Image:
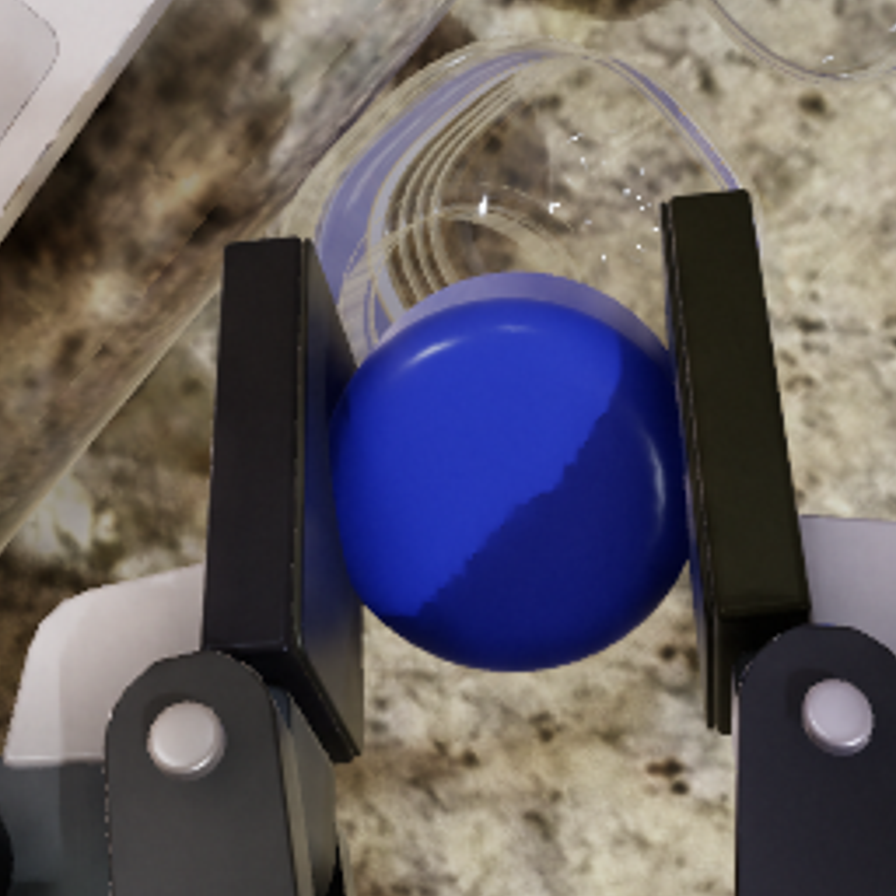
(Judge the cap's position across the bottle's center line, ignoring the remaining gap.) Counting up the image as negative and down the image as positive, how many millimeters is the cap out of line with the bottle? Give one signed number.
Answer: +5.1 mm
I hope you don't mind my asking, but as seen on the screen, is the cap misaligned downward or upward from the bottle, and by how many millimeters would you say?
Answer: Downward, 5.1 mm
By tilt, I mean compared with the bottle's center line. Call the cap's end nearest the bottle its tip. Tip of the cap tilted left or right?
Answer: Left
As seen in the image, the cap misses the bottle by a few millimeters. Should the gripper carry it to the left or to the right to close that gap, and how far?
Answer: To the left, 12.5 mm
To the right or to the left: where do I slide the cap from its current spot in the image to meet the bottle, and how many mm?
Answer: To the left, 12.5 mm
